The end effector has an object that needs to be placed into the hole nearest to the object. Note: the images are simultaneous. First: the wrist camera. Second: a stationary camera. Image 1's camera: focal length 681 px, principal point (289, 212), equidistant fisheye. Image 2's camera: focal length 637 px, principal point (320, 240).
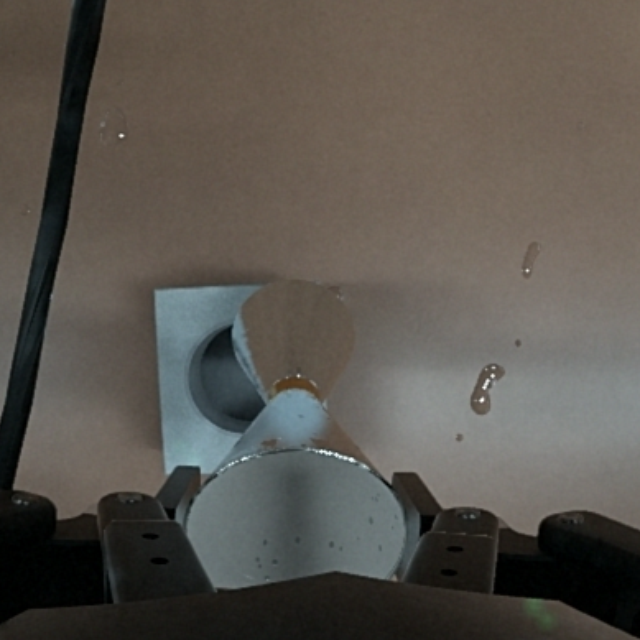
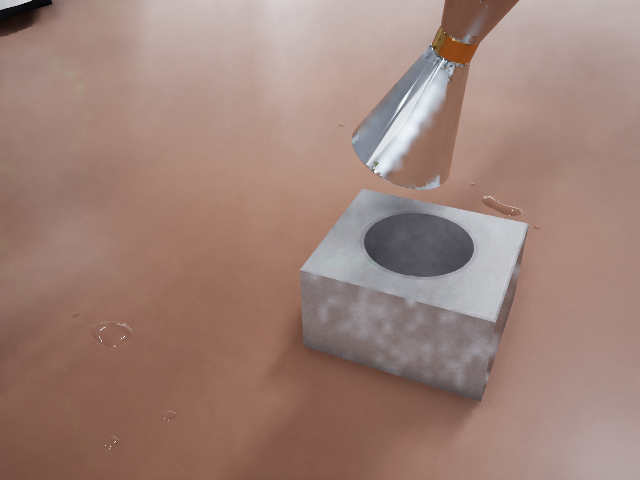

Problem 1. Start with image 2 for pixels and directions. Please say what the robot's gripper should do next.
Tilt the object's tail end 19.4° left and 7.2° farther from the camera, pivoting on its leading end. Shift the object 9.9 mm right and 24.5 mm closer to the camera. Then push it straight in.
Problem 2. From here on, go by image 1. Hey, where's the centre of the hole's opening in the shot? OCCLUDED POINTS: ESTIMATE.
(244, 378)
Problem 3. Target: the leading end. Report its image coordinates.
(293, 337)
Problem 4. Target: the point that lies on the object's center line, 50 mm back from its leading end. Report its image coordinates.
(294, 401)
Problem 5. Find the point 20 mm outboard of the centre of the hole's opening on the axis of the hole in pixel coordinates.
(240, 383)
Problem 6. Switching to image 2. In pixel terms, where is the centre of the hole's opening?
(418, 242)
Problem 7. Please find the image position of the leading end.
(400, 153)
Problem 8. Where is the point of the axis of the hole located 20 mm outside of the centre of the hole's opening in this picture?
(421, 202)
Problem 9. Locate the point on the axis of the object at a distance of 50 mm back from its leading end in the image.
(451, 51)
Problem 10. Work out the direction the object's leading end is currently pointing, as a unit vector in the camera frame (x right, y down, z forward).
[-0.29, 0.67, 0.68]
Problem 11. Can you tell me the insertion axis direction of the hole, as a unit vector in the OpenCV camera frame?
[0.02, 0.81, 0.58]
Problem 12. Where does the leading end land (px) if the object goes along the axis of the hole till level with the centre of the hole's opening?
(397, 209)
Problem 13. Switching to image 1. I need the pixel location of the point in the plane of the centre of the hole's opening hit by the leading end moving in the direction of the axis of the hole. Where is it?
(293, 335)
